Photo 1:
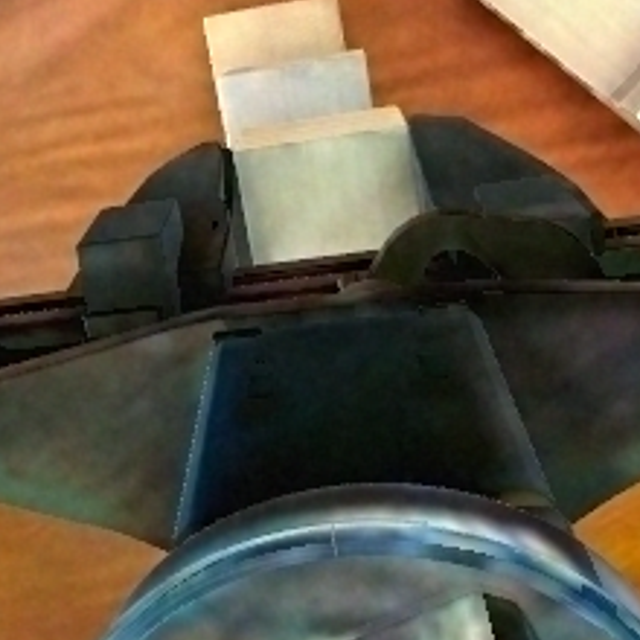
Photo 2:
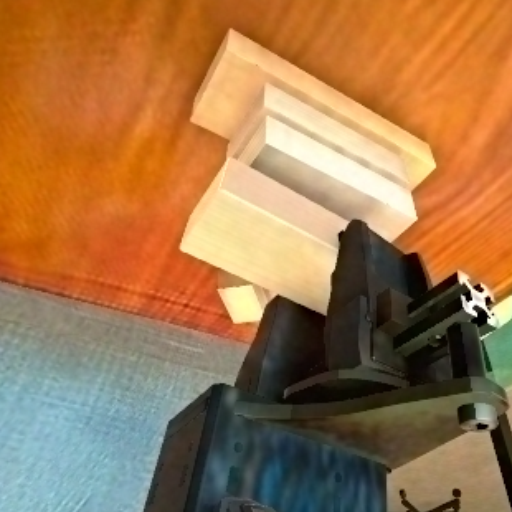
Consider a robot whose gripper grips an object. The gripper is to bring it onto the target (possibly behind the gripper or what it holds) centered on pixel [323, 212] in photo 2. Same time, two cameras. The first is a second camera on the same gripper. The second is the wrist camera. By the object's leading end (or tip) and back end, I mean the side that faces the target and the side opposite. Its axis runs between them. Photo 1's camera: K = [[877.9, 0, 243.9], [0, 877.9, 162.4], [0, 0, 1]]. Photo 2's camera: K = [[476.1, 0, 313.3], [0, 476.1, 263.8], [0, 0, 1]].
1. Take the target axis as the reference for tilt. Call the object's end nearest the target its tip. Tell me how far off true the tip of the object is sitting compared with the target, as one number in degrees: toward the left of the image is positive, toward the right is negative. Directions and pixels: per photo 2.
-6.4°
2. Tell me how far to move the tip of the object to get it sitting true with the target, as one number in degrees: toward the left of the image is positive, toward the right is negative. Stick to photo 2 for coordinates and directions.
6.4°
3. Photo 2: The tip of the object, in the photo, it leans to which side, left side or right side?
right
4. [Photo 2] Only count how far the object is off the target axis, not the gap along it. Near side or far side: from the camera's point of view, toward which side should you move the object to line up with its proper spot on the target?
Far side
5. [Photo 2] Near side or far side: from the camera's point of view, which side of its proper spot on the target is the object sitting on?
Near side
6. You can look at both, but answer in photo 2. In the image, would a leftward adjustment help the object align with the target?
No
